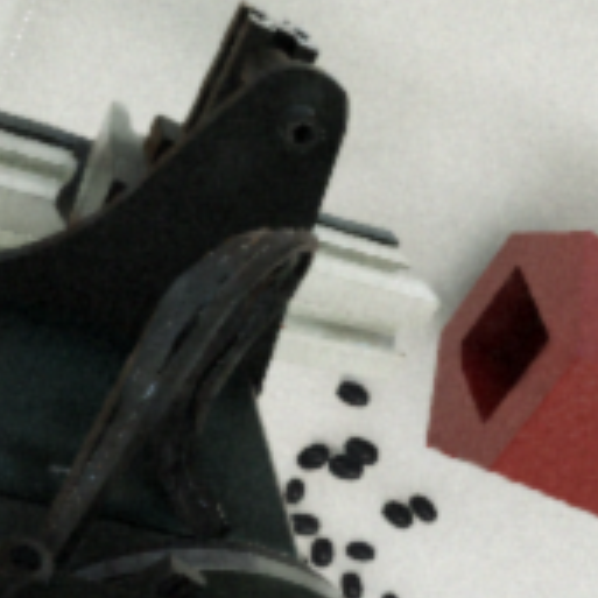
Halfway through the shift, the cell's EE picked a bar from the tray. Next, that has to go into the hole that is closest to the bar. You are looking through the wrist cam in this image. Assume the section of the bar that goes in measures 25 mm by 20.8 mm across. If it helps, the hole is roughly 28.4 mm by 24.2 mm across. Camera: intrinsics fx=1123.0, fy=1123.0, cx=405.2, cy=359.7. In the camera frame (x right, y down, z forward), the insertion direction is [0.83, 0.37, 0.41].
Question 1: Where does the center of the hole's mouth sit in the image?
(501, 342)

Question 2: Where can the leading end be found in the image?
(391, 306)

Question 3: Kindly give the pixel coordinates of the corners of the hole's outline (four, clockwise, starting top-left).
(517, 264), (554, 334), (483, 426), (455, 350)

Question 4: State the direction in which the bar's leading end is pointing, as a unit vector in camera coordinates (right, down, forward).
[0.76, 0.16, 0.63]

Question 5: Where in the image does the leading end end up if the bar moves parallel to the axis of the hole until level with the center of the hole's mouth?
(490, 352)

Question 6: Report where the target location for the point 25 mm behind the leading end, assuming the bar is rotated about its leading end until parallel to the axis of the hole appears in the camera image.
(281, 254)

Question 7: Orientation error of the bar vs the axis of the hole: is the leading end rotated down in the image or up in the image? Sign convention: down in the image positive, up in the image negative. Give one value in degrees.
-9

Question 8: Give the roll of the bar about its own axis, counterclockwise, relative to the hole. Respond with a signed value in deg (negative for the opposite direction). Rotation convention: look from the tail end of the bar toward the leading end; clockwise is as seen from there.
2

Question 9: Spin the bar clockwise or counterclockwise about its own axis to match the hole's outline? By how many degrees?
2 deg clockwise

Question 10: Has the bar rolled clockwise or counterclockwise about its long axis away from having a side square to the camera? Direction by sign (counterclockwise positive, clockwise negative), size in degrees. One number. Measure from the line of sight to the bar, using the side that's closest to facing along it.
-26

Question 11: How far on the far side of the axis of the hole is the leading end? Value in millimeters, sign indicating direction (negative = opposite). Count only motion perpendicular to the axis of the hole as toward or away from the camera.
2

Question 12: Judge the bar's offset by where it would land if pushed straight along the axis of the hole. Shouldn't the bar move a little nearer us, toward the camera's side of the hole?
Yes

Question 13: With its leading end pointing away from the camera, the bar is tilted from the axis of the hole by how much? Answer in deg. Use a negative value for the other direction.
16

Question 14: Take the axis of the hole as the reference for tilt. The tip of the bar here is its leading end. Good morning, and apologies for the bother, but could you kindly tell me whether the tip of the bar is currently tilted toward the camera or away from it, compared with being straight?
Away
